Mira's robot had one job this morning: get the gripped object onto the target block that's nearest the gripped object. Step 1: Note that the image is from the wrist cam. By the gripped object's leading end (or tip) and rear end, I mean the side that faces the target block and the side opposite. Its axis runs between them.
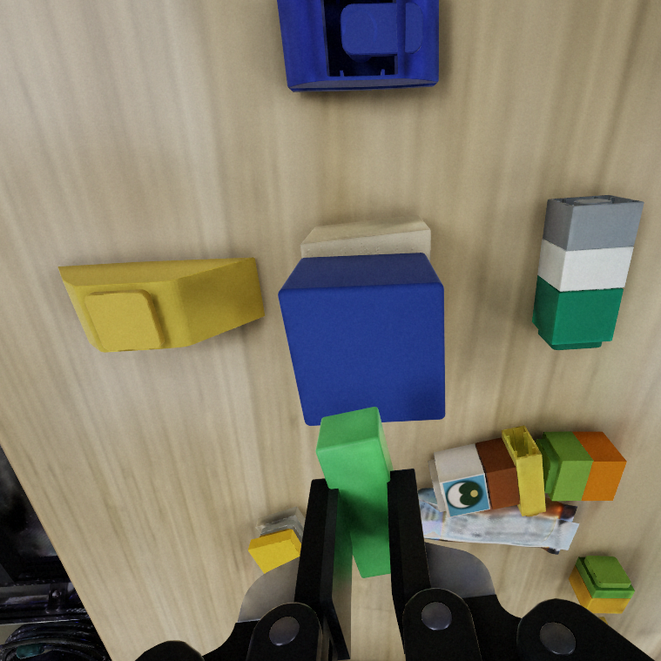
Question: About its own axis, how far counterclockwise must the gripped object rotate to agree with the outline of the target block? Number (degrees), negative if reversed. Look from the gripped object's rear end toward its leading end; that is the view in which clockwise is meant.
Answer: -7

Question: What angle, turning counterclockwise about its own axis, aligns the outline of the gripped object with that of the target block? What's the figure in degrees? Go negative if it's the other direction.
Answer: -7

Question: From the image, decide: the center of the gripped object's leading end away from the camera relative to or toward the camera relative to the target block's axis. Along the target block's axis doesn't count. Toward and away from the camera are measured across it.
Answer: Away

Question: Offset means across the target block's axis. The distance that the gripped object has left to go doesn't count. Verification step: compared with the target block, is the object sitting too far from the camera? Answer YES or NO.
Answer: YES
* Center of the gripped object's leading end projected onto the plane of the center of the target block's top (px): (367, 416)
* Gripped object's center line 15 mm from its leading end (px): (369, 516)
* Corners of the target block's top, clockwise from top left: (276, 292), (444, 276), (446, 420), (306, 433)
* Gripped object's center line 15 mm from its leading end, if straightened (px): (369, 517)
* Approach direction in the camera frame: [-0.04, -0.51, 0.86]
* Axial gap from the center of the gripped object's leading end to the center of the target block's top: 34.4 mm
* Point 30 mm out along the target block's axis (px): (369, 409)

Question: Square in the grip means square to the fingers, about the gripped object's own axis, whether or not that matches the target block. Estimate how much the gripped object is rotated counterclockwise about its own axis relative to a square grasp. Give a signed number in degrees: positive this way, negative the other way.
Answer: 5
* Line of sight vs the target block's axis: 25°
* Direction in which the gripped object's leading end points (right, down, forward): [-0.04, -0.51, 0.86]
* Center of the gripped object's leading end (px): (369, 479)
